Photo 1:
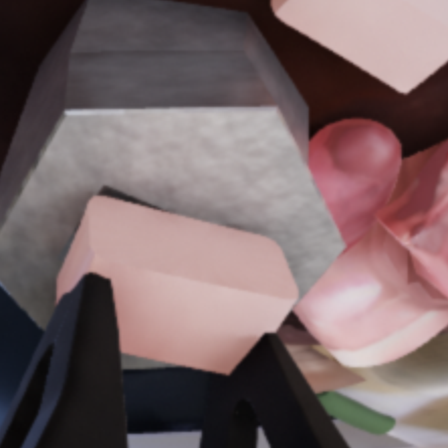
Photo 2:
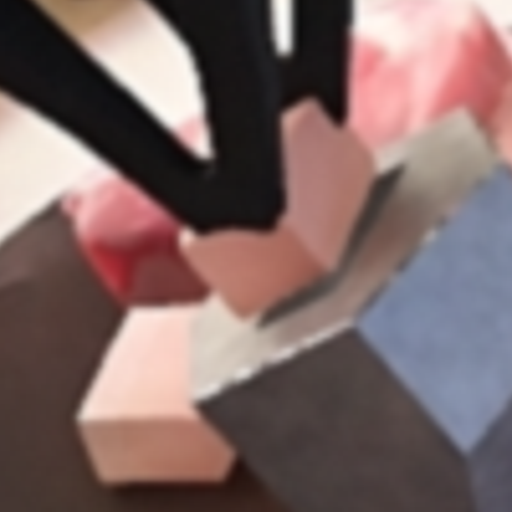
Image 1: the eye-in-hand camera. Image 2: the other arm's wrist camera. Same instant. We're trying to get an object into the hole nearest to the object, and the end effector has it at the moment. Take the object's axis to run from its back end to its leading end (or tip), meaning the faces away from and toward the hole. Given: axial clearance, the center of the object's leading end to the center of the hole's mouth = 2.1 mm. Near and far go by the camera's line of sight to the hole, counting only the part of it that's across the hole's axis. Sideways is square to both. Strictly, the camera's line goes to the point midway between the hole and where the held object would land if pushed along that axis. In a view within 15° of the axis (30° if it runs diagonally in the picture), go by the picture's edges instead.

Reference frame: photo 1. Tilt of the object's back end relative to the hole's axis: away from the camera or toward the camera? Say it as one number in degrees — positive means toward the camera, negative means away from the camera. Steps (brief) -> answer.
Leading end at (168, 255)
10 mm back along its center line: (173, 289)
If it were straight, that would be at (173, 288)
The difference has a component of 0.4 px away from the camera
At about 4.03 px/mm, that's 0.4 / 4.03 = 0.1 mm
Its back end leans asin(0.1 / 10) = 1° that way, so its leading end points toward the camera
Answer: -1
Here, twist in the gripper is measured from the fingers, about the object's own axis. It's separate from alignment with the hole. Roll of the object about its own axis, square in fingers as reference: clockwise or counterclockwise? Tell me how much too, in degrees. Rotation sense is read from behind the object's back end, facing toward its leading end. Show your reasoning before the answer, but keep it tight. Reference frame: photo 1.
Across its leading end, its midline runs from (76, 231) to (252, 277)
Square in the fingers, that would run from (80, 222) to (246, 284)
So it's rolled about 7° counterclockwise
Answer: 7° counterclockwise
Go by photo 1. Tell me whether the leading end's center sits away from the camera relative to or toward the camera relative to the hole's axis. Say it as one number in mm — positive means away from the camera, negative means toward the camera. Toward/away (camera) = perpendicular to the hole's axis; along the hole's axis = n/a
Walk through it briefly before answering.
Photo 1: leading end at (168, 255), hole at (168, 259)
Photo 2: leading end at (312, 243), hole at (331, 243)
Let g be the gap along the axis, d the offset away from photo 1's camera, and s the offset to the right in photo 1
s ≈ 0.1 mm
In photo 1 it looks -0.7 mm out along the axis: 0.63 g + 0.78 d = -0.7
In photo 2 it looks 2.0 mm out along the axis: 0.95 g + 0.3 s = 2.0
Solving: g = 2.1 mm, d = -2.6 mm
Answer: -2.6
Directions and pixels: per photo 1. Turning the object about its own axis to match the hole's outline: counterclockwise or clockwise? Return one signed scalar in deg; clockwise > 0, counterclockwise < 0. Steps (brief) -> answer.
Across its leading end, its midline runs from (76, 231) to (252, 277)
Matched to the hole, that would run from (82, 219) to (244, 287)
So it's rolled about 9° counterclockwise
Answer: 9
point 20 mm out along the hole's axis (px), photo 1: (179, 327)
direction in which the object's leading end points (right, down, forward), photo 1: [-0.11, -0.46, 0.88]
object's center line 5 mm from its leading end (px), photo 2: (295, 222)
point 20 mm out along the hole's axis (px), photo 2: (261, 159)
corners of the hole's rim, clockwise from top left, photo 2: (324, 203), (410, 158), (339, 289), (248, 334)
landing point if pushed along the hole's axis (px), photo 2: (319, 252)
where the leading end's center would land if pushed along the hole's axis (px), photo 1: (167, 249)
